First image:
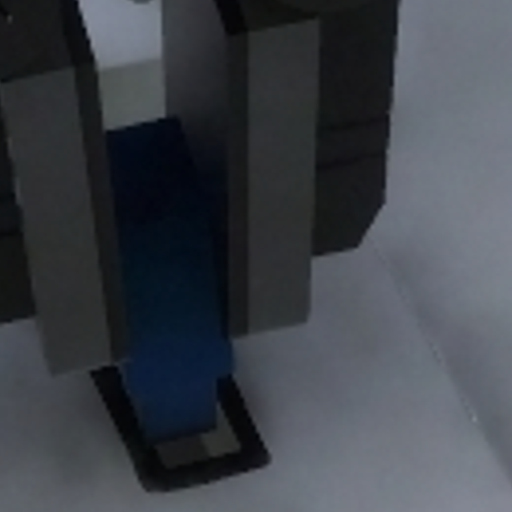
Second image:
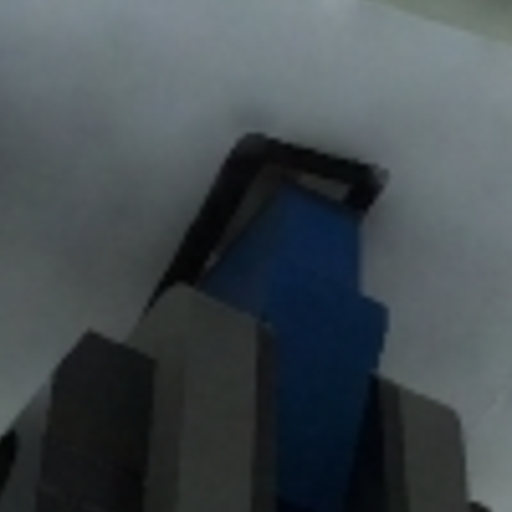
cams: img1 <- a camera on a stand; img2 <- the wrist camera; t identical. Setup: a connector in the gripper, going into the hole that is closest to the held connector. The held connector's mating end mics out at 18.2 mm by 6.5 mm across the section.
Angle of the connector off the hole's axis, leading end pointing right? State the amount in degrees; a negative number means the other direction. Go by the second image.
+10
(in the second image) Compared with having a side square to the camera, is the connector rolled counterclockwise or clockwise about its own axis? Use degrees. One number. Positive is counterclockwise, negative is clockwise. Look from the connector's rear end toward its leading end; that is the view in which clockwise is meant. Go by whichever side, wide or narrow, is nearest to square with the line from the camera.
-29
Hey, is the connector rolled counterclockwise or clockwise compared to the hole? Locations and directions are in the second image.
clockwise
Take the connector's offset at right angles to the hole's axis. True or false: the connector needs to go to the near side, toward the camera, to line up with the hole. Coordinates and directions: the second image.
False
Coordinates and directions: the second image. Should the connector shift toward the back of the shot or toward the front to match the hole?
Toward the back
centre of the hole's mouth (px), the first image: [167, 379]
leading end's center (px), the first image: [156, 355]
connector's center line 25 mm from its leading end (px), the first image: [143, 177]
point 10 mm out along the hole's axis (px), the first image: [173, 301]
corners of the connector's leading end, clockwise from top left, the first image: [96, 283], [166, 267], [218, 430], [145, 447]
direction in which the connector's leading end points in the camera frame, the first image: [0.07, 0.47, 0.88]
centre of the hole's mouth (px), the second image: [253, 271]
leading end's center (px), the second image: [257, 272]
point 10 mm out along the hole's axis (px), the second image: [273, 361]
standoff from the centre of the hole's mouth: 2.0 mm
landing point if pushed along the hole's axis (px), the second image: [254, 255]
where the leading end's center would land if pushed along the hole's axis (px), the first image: [155, 370]
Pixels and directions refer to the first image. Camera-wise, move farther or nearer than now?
Nearer
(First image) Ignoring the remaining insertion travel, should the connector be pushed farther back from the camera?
No.
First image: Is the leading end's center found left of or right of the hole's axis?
left
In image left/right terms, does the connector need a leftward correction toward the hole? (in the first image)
No
